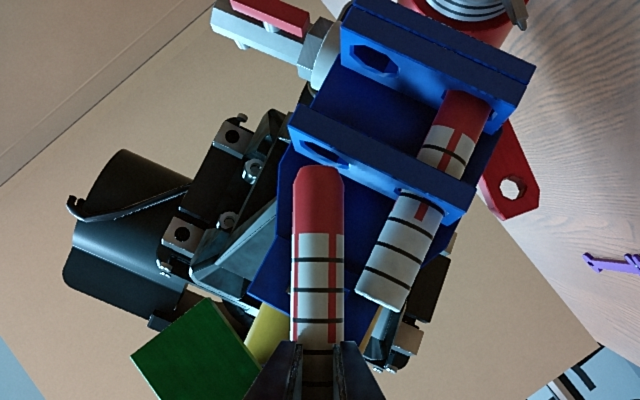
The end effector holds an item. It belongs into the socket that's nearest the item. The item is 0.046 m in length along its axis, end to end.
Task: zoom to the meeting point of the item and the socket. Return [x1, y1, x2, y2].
[140, 80, 410, 350]
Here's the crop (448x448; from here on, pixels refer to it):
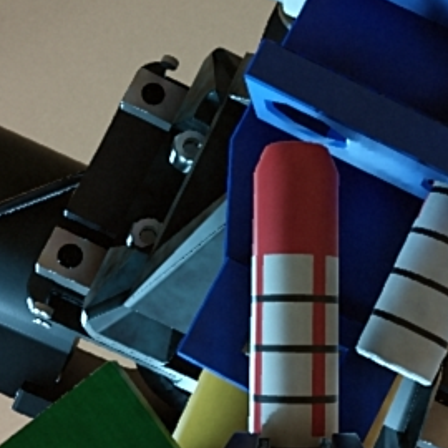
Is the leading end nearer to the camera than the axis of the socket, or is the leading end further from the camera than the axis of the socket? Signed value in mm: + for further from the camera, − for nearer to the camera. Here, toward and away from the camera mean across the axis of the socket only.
-6.6
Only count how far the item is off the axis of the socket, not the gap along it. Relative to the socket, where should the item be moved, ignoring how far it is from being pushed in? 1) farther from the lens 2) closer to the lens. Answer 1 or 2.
1
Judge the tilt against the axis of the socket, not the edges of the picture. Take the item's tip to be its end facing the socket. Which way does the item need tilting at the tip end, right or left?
Right
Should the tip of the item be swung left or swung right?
It should be swung right.
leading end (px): [296, 146]
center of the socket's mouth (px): [307, 124]
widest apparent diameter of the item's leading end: 72 px
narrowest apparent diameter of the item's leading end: 15 px
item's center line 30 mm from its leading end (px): [293, 433]
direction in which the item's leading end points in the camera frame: [0.01, -0.99, 0.15]
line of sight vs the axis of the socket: 78°
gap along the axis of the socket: 4.1 mm
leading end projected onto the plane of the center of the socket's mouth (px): [313, 113]
